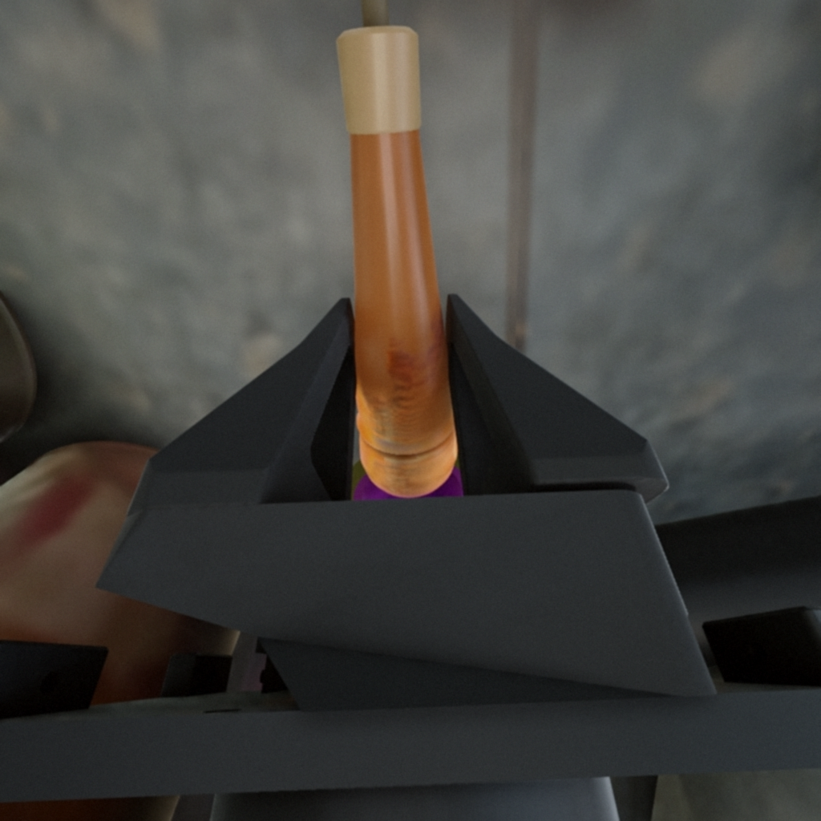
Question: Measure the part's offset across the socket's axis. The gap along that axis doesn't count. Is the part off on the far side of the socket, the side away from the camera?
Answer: Yes
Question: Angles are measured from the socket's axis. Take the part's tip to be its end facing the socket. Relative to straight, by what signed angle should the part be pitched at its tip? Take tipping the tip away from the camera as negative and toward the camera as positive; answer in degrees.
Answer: +11°
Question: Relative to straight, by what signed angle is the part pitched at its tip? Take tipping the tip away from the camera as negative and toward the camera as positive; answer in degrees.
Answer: -11°
